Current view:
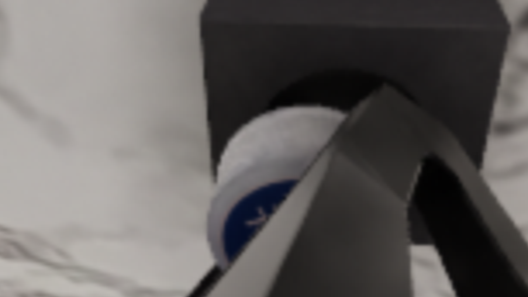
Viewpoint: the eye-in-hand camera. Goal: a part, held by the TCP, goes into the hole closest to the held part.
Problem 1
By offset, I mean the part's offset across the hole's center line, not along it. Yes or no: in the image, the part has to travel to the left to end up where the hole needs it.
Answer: No
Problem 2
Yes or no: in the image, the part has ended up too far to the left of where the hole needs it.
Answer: Yes
